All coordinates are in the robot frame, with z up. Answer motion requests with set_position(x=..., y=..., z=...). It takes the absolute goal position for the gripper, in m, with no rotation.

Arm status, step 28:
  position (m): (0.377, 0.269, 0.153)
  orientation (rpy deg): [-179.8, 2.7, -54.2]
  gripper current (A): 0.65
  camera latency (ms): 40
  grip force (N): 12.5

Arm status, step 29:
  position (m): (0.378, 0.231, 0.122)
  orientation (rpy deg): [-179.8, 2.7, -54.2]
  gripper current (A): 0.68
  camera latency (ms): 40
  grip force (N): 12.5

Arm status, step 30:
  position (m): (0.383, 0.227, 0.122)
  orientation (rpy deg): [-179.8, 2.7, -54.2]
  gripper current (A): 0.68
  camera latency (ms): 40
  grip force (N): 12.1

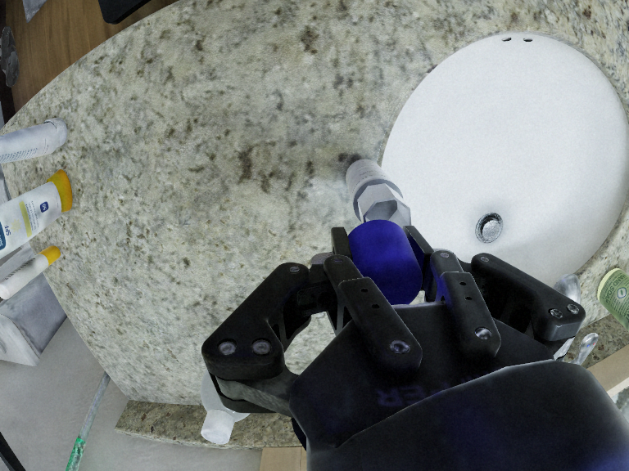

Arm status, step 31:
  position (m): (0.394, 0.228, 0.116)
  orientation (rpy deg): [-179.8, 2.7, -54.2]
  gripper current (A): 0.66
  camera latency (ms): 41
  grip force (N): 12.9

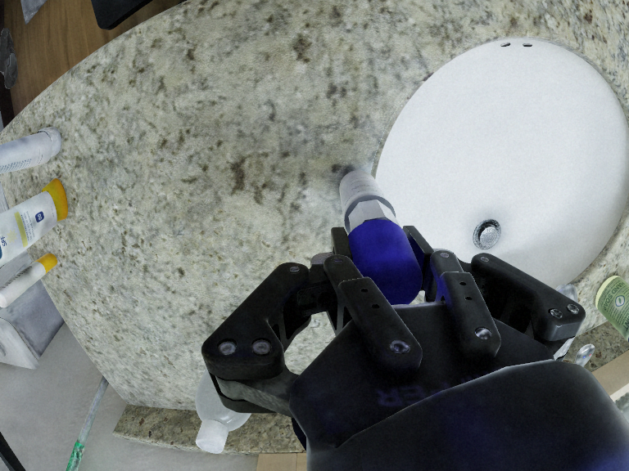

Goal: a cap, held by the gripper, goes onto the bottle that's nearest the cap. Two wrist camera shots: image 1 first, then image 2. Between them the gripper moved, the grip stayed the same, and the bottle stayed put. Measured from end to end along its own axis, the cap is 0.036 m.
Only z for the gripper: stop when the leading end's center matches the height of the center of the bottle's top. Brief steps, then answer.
Now at (0.394, 0.228, 0.116)
Move by (0.000, 0.000, -0.008)
x: 0.394 + 0.000 = 0.394
y: 0.228 + 0.000 = 0.228
z: 0.116 - 0.008 = 0.108
Answer: set_position(x=0.394, y=0.228, z=0.108)
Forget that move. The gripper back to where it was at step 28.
set_position(x=0.377, y=0.269, z=0.153)
